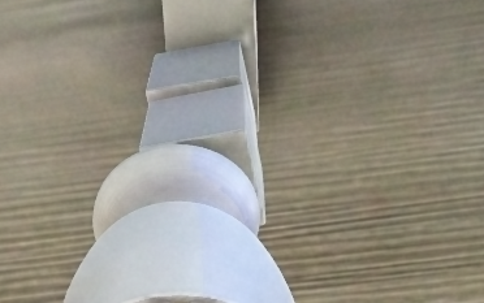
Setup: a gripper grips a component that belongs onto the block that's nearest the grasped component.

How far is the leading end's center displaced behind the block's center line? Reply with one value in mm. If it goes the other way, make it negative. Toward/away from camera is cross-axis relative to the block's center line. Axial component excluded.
-2
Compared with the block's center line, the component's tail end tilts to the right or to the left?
right
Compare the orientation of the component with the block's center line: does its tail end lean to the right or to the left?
right
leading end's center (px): (176, 216)
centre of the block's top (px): (202, 189)
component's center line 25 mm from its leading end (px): (177, 283)
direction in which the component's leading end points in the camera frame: [0.00, -0.31, 0.95]
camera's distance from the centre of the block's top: 21.7 cm
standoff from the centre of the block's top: 16 mm
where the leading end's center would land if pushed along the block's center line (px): (179, 182)
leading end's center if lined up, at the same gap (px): (201, 224)
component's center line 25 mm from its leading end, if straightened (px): (170, 283)
